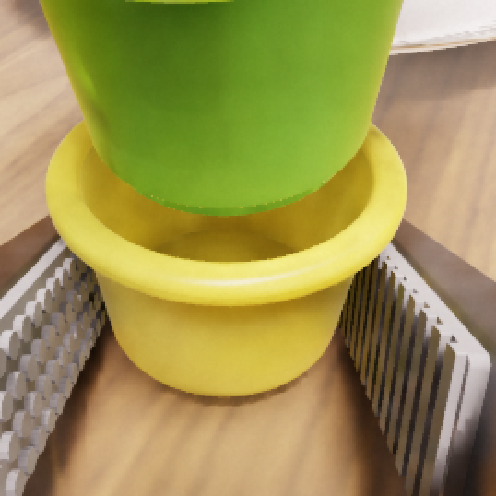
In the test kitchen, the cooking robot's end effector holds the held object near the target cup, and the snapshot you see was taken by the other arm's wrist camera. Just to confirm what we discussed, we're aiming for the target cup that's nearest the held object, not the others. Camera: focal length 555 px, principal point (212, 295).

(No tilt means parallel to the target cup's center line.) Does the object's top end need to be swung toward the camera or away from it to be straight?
The top end needs to be swung away from the camera.

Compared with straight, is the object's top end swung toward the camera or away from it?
The top end is swung toward the camera.

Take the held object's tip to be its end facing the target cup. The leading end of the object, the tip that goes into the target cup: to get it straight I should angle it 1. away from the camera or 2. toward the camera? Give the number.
2

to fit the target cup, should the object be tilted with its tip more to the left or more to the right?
left

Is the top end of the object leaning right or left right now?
Left
